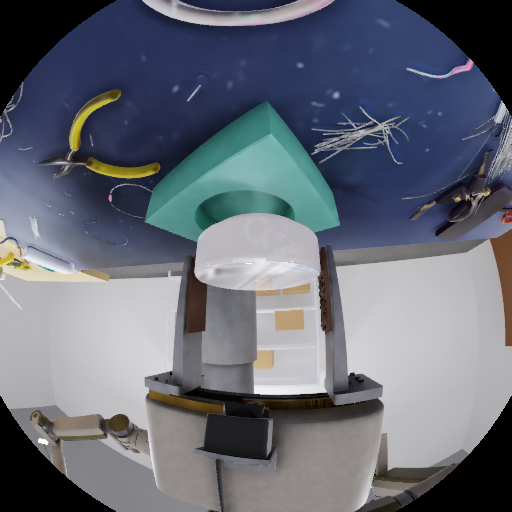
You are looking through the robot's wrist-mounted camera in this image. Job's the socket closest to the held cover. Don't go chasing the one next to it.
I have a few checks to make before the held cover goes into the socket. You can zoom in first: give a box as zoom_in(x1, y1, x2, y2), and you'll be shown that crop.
zoom_in(130, 60, 400, 330)
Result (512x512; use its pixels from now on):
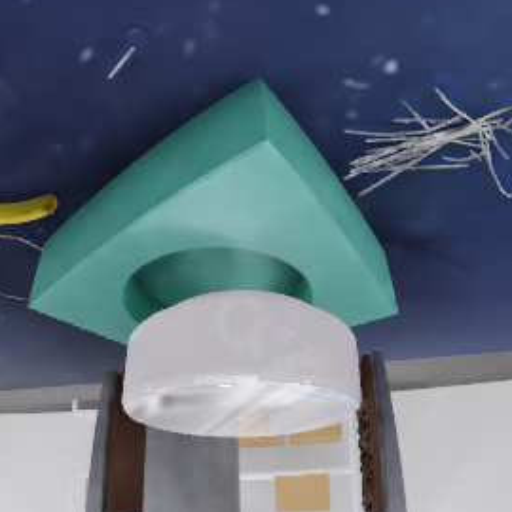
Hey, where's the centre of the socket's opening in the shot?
(217, 305)
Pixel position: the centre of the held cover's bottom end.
(242, 335)
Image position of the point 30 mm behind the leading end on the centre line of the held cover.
(242, 418)
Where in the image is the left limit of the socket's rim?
(124, 308)
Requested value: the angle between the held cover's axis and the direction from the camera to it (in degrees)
65 degrees
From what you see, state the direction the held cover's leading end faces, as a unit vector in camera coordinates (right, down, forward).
[0.00, -0.94, 0.34]
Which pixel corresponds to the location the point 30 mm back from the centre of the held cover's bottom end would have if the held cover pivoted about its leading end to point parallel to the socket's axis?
(244, 418)
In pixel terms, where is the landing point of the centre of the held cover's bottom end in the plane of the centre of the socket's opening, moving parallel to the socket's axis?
(241, 283)
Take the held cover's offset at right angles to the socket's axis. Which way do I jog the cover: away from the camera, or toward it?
away
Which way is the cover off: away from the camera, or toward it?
toward
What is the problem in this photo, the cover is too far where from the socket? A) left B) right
B
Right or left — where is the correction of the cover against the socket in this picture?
Left
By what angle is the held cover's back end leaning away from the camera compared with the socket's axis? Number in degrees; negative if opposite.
-1
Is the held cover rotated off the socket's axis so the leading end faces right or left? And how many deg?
right, 1 degree
